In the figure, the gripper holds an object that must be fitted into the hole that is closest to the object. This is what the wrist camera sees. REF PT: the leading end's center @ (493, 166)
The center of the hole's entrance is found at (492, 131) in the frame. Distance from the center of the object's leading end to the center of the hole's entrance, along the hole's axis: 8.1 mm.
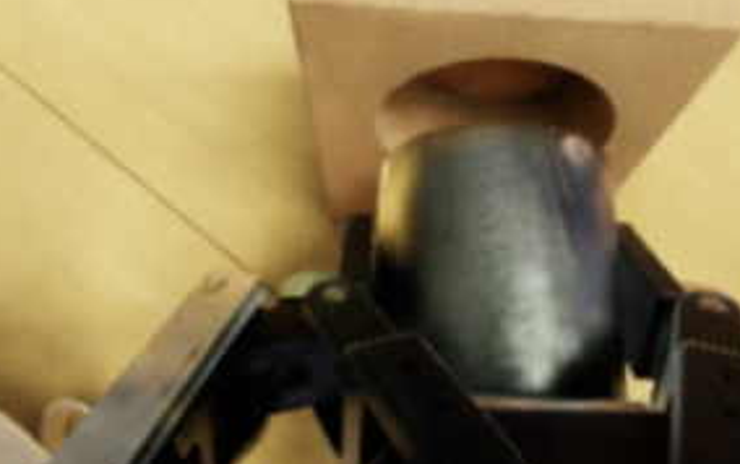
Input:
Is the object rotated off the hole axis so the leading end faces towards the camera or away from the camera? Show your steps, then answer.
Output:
If it were straight, the object would be seen about 63° from end-on
It's seen about 69° from end-on
Its rear end leans 69 - 63 = 6° away from the camera, so its leading end points towards the camera
Answer: towards
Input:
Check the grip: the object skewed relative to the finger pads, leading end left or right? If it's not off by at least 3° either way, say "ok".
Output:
ok
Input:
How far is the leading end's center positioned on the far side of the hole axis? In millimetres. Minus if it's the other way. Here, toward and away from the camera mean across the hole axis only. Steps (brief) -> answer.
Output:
Leading end at (493, 166), hole at (492, 131)
Gap along the axis ≈ 8.1 mm
Pushed straight in, it lands at (494, 137)
Its miss has a component of 6.2 px away from the camera
Scale that way ≈ 1.99 px/mm
Offset = 6.2 / 1.99 = 3.1 mm
Answer: +3.1
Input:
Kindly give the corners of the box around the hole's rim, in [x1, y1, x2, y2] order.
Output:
[375, 58, 615, 183]
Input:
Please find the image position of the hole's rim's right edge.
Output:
(616, 130)
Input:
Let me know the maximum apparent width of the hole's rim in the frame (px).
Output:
240 px
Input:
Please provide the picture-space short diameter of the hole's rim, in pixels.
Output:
125 px
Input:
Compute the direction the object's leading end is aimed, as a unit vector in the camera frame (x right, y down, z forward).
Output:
[0.05, -0.97, 0.24]
